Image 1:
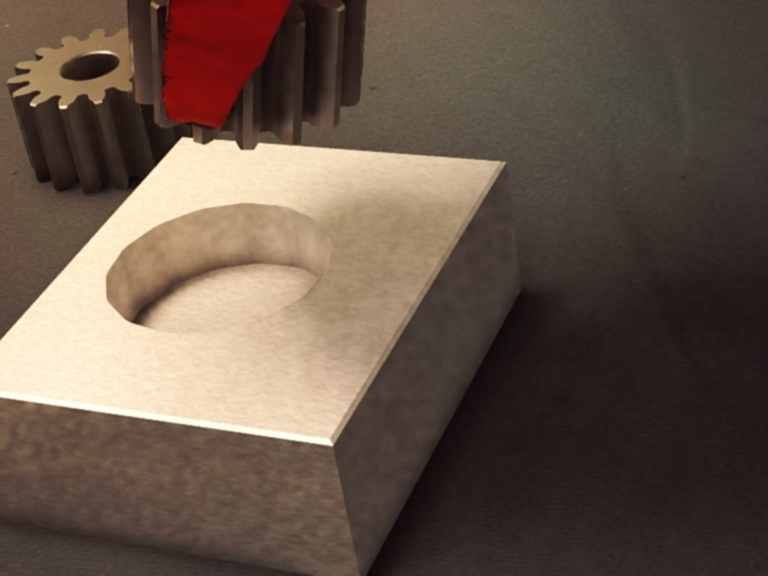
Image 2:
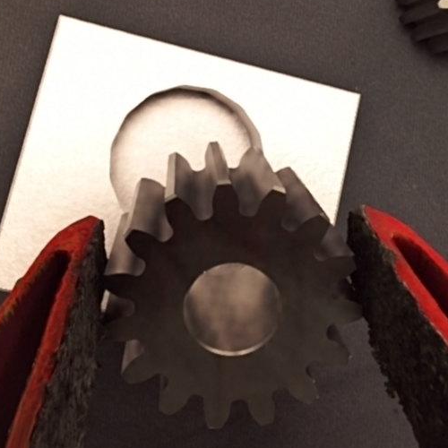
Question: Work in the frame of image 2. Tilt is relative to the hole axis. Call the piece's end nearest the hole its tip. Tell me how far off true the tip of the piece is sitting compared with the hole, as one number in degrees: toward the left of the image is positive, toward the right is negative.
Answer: -6°
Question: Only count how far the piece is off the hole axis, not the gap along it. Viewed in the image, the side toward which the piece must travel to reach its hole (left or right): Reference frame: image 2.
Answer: Left
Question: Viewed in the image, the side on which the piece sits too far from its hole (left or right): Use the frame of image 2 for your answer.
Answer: Right
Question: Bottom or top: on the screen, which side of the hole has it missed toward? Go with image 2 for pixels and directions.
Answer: bottom
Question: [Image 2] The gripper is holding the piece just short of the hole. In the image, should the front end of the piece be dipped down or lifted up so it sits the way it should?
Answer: down
